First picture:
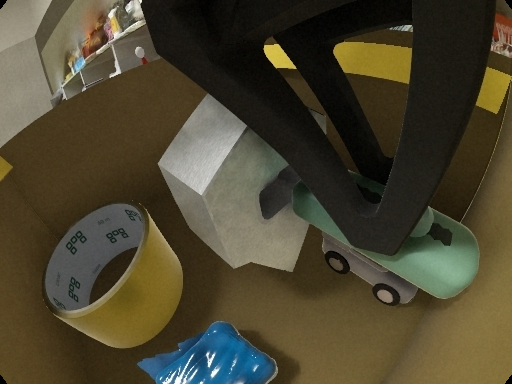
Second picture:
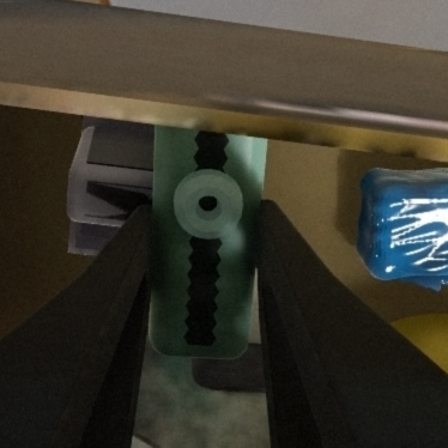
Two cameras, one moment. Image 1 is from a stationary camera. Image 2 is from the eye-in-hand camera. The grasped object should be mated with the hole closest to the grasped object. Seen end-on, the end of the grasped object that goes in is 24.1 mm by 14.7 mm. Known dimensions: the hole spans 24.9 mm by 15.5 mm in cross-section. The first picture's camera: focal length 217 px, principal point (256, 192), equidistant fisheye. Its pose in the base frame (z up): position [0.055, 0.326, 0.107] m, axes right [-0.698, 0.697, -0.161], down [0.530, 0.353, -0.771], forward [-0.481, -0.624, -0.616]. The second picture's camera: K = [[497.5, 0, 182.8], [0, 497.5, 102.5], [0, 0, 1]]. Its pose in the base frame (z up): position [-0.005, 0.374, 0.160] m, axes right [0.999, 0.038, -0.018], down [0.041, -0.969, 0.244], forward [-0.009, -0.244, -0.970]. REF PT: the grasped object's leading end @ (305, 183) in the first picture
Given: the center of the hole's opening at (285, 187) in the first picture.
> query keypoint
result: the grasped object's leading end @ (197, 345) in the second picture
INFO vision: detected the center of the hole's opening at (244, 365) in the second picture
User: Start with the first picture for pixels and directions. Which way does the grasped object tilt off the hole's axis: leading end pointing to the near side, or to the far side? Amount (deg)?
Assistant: 2.0° to the near side
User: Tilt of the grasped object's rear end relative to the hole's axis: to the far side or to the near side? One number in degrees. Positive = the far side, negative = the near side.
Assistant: 2.0
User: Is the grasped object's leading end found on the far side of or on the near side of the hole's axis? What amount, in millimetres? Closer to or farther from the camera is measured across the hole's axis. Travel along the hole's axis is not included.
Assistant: 11.6 mm to the far side
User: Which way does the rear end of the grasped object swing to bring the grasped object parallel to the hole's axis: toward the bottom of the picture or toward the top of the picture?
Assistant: up
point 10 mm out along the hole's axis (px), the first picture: (309, 198)
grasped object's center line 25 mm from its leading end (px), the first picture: (363, 212)
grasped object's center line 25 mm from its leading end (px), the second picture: (203, 251)
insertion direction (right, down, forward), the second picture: [-0.04, 0.97, 0.24]
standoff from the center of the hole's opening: 0.6 mm
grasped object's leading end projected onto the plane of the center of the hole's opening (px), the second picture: (197, 347)
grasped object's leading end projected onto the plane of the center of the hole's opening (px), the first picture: (304, 183)
